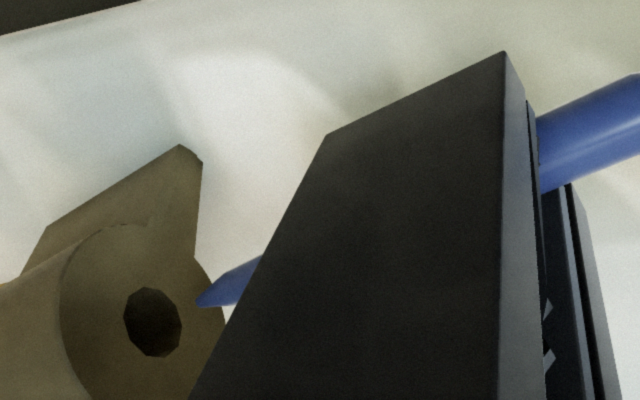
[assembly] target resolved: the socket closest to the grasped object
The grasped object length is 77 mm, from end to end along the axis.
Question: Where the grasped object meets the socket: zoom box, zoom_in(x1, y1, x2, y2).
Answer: zoom_in(100, 190, 290, 380)
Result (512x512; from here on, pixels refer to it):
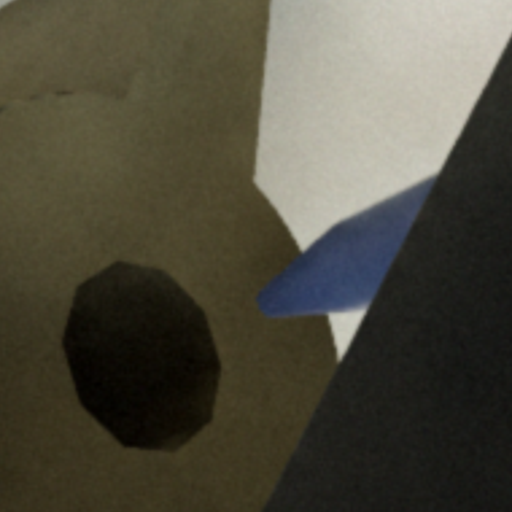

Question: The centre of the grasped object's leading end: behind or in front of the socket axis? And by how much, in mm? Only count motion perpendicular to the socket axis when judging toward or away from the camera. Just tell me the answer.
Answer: behind, 6.0 mm

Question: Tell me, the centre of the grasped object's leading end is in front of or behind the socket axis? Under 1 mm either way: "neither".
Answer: behind

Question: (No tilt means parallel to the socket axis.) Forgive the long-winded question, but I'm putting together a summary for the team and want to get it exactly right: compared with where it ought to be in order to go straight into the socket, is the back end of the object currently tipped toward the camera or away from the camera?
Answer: Away

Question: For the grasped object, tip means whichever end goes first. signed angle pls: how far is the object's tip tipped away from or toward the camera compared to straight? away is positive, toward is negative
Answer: -4°
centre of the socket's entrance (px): (145, 355)
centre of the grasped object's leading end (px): (267, 303)
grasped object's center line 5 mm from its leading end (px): (326, 277)
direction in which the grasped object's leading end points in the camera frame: [-0.83, 0.39, 0.40]
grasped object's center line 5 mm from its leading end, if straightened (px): (323, 278)
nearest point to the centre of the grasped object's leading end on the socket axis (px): (205, 329)
